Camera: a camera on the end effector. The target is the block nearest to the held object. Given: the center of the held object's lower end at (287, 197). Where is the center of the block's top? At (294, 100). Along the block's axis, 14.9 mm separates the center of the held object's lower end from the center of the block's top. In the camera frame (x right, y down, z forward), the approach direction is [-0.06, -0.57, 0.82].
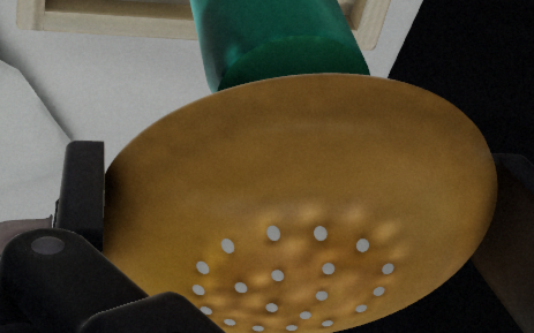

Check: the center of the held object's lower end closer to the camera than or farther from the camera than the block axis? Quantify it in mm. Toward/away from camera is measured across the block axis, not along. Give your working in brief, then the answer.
Leading end at (287, 197), block at (294, 100)
Gap along the axis ≈ 14.9 mm
Pushed straight on, it lands at (272, 144)
Its miss has a component of 35.6 px farther from the camera
Scale that way ≈ 3.88 px/mm
Offset = 35.6 / 3.88 = 9.2 mm
=> 9.2 mm farther
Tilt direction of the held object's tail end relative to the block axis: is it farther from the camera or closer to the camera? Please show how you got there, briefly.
If it were straight, the held object would be seen about 46° from end-on
It's seen about 58° from end-on
Its tail end leans 58 - 46 = 12° farther from the camera, so its leading end points closer to the camera
=> Farther
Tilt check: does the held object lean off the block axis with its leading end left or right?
Right
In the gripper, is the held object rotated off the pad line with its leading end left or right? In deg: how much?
4 degrees left
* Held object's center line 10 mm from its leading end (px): (297, 244)
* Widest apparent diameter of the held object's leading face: 393 px
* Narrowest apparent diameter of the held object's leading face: 215 px
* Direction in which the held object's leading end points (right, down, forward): [-0.05, -0.74, 0.68]
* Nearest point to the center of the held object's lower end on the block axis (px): (311, 152)
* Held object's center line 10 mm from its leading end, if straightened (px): (299, 237)
